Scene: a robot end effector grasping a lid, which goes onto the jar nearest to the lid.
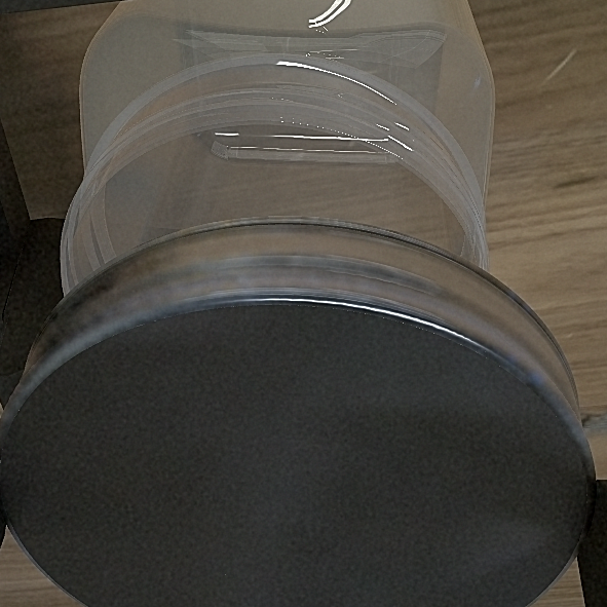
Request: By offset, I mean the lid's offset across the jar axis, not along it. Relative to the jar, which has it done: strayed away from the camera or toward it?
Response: away
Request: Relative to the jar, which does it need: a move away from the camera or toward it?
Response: toward
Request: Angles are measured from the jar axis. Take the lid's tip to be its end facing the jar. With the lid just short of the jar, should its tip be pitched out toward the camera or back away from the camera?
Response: Out toward the camera
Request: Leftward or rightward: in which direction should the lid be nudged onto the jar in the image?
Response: Leftward
